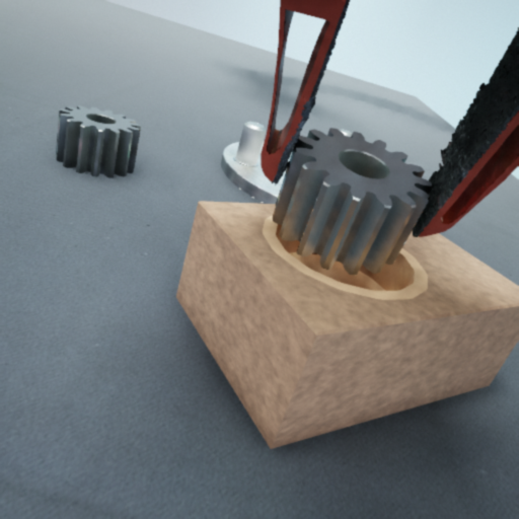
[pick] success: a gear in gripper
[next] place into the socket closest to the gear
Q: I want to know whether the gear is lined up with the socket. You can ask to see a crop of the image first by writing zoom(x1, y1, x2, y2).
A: zoom(190, 90, 450, 350)
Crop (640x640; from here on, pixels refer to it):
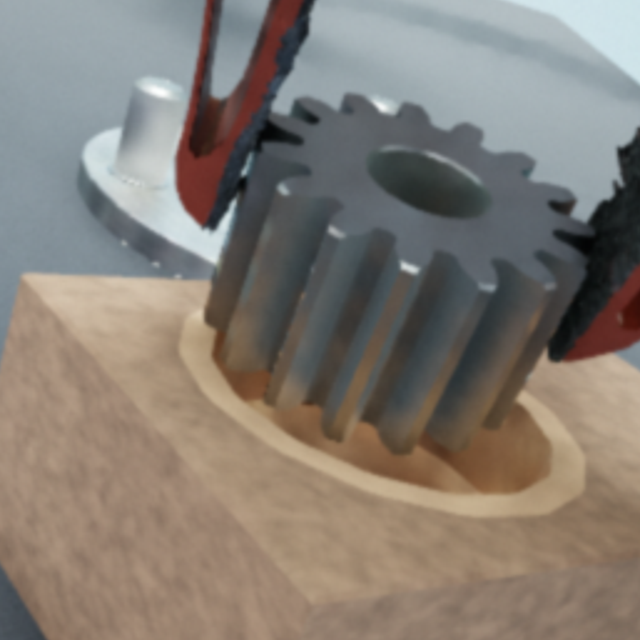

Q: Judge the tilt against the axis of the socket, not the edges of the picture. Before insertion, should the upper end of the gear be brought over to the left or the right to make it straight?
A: left

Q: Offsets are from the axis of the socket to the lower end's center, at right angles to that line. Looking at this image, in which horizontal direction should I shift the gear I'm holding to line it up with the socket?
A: To the right.

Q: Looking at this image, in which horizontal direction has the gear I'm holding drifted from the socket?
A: To the left.

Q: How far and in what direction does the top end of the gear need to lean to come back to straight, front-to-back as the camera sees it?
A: 12° away from the camera

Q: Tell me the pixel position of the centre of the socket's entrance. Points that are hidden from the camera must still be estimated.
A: (382, 393)

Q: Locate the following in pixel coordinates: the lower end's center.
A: (357, 346)

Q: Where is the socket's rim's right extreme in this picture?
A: (554, 459)

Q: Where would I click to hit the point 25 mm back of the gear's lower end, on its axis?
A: (427, 183)

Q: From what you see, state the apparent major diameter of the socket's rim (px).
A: 359 px

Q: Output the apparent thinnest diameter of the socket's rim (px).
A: 138 px

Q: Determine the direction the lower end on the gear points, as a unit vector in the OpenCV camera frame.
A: [-0.24, 0.74, 0.63]

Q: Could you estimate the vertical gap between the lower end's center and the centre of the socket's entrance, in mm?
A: 5.4 mm

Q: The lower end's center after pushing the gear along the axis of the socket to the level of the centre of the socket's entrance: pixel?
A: (343, 381)
